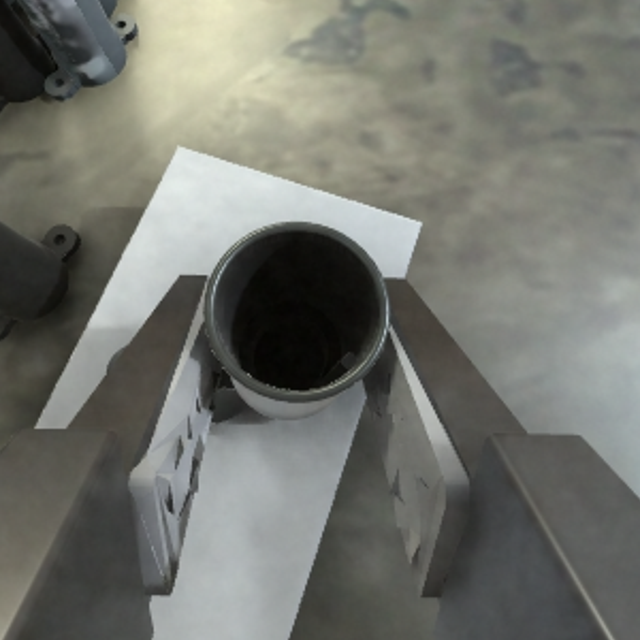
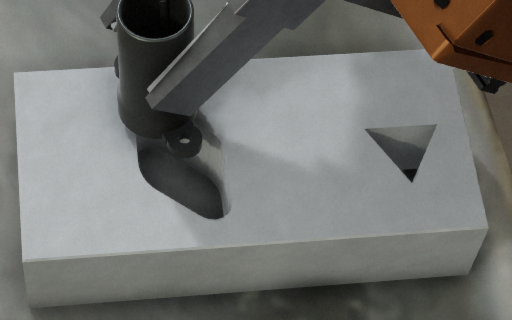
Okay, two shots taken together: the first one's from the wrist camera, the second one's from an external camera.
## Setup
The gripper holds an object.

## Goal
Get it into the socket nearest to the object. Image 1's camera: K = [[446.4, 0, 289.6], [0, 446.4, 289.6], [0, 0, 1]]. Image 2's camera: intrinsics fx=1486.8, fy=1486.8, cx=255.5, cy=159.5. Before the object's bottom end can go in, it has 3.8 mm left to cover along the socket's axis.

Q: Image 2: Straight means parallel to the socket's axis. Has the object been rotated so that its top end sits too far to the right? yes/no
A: no

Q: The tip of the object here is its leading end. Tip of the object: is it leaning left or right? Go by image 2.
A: Right.

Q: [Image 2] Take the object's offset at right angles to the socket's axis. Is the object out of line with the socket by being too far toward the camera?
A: No

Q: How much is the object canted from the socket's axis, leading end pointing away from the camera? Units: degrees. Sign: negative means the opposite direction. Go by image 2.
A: -3

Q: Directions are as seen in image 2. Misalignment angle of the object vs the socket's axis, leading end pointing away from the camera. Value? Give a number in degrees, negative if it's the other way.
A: -3
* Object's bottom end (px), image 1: [288, 361]
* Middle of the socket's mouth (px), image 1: [207, 362]
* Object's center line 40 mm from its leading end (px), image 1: [296, 315]
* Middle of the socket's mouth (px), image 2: [182, 159]
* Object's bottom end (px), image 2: [157, 106]
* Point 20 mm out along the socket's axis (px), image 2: [185, 123]
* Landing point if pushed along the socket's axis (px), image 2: [157, 112]
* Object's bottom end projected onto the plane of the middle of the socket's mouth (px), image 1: [289, 363]

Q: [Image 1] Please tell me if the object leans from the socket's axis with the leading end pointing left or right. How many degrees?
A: Left, 4°
